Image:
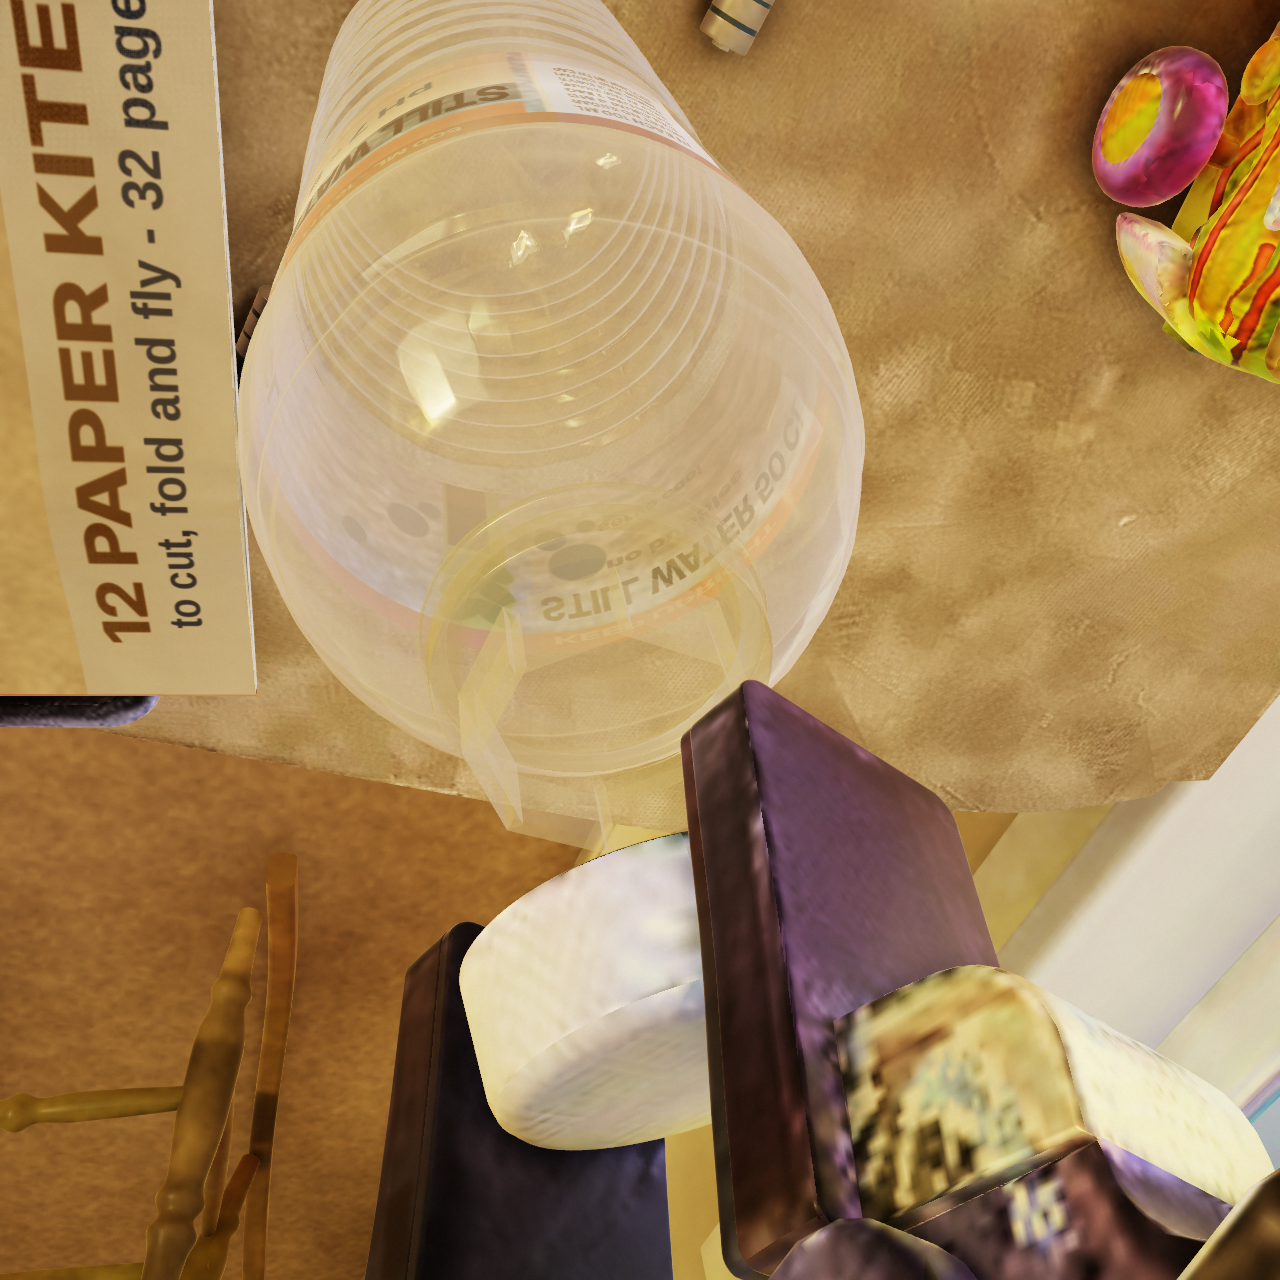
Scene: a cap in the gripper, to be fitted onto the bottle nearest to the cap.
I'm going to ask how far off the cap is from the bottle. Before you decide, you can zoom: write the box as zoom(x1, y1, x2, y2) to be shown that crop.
zoom(360, 440, 1030, 1110)
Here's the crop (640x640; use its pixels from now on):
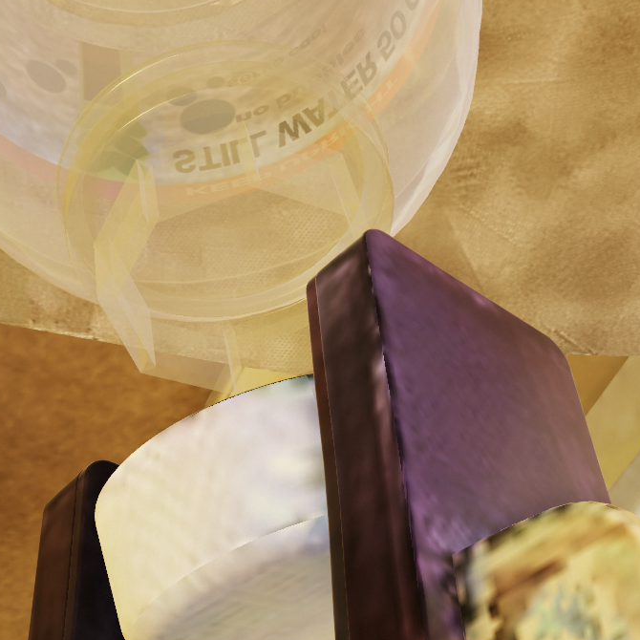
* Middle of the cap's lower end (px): (280, 469)
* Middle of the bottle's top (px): (246, 292)
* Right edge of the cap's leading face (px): (457, 413)
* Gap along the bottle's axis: 12.0 mm
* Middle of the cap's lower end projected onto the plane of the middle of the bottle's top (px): (257, 360)
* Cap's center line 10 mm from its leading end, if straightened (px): (303, 579)
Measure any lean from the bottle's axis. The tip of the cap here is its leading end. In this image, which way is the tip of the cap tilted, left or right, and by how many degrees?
Left, 6 degrees
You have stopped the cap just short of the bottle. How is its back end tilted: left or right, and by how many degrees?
Right, 6°
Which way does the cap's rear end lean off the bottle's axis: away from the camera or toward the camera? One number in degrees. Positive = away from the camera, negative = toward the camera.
16
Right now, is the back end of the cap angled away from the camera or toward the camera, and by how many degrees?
Away from the camera, 16 degrees
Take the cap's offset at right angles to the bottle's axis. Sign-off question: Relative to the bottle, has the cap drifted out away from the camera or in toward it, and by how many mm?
Out away from the camera, 7.9 mm
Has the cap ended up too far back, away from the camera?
Yes
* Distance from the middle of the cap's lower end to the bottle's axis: 7.9 mm
